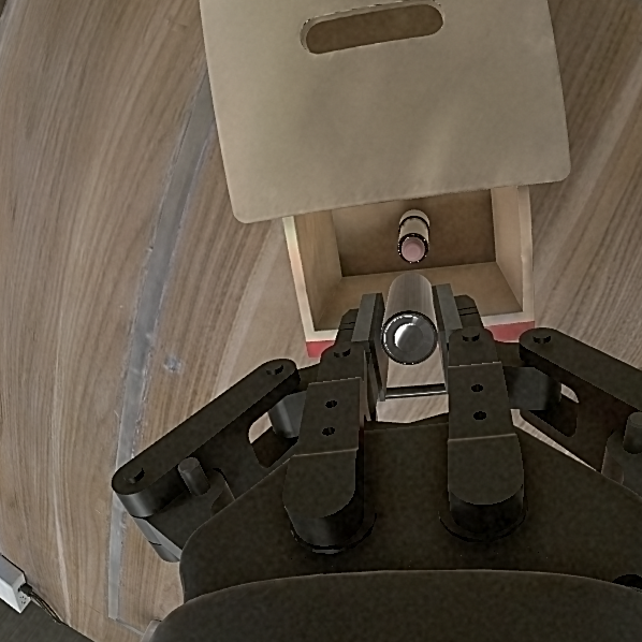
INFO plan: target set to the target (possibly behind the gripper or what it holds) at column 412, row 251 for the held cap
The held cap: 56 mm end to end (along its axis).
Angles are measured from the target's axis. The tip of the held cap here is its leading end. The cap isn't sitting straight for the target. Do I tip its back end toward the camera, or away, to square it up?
Away

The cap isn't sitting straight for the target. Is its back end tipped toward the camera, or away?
Toward

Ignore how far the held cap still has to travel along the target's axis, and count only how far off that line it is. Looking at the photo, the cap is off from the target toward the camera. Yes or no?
No

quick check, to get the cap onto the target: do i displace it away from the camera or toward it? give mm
toward the camera, 9.5 mm
